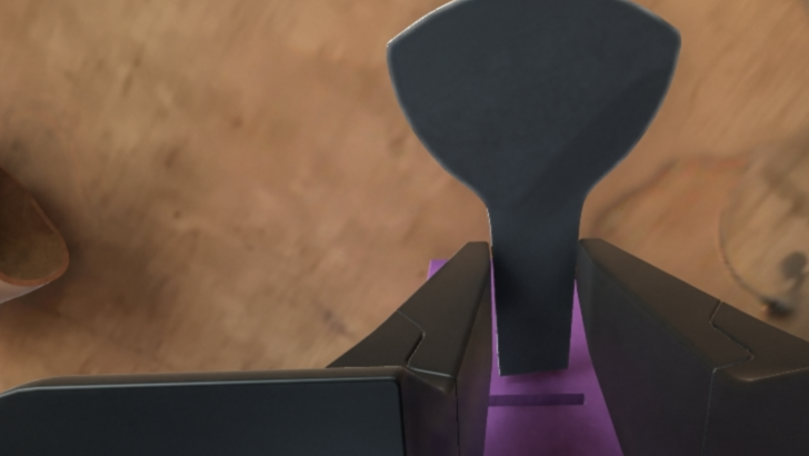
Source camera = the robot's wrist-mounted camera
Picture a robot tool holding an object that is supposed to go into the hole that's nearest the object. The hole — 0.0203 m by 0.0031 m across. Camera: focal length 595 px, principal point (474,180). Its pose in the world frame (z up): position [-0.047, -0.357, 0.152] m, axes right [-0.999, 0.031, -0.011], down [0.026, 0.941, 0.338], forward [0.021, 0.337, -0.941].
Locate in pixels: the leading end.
(533,371)
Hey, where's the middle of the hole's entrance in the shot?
(531,400)
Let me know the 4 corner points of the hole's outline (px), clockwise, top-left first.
(477,395), (584,393), (587,404), (477,406)
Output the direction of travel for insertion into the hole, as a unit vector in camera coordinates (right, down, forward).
[0.03, 0.94, 0.34]
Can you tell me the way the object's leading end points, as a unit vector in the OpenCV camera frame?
[0.03, 0.94, 0.34]
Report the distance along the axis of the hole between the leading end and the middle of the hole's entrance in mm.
1.8 mm
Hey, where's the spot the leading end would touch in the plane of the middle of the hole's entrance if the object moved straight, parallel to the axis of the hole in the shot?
(533,378)
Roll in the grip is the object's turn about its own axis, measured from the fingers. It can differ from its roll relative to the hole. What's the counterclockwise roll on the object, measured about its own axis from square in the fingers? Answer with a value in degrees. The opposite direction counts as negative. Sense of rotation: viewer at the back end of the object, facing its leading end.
6.7
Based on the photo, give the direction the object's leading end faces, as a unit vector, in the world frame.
[0.01, 1.00, -0.01]
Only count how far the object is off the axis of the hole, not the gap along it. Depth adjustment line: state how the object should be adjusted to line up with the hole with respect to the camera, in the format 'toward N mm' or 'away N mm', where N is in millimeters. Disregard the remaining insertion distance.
toward 6.2 mm
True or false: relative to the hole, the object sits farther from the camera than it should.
True
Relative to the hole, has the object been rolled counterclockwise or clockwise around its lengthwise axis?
counterclockwise
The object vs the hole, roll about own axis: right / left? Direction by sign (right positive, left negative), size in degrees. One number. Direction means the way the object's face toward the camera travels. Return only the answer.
8.0
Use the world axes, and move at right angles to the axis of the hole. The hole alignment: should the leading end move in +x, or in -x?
+x
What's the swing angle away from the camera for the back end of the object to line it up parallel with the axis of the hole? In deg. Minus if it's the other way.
0.3
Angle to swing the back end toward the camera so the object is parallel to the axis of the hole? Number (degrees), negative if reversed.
-0.3
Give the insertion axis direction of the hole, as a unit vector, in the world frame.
[0.00, 1.00, 0.00]
